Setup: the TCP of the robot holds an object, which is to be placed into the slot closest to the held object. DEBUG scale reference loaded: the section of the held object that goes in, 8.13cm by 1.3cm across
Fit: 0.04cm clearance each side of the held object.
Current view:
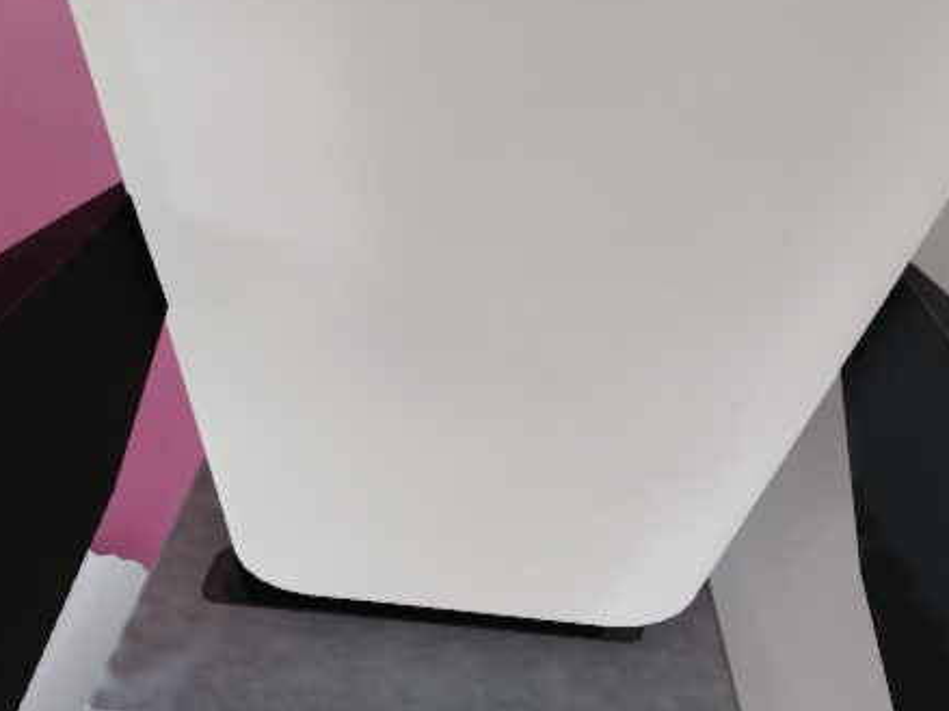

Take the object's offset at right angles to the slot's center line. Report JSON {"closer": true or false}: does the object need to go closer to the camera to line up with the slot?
{"closer": false}

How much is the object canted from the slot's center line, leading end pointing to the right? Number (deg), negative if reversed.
0.7

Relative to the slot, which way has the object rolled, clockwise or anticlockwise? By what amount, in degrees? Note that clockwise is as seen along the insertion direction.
Clockwise, 0.9°

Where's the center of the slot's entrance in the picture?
(429, 591)

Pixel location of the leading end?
(463, 590)

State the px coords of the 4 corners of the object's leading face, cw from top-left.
(296, 550), (632, 585), (638, 633), (282, 596)

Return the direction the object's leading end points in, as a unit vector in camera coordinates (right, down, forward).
[-0.09, 0.64, 0.77]

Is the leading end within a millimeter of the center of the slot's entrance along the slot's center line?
No

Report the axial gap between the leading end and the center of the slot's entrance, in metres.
0.0068 m

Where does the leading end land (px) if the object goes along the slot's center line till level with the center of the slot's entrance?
(460, 608)
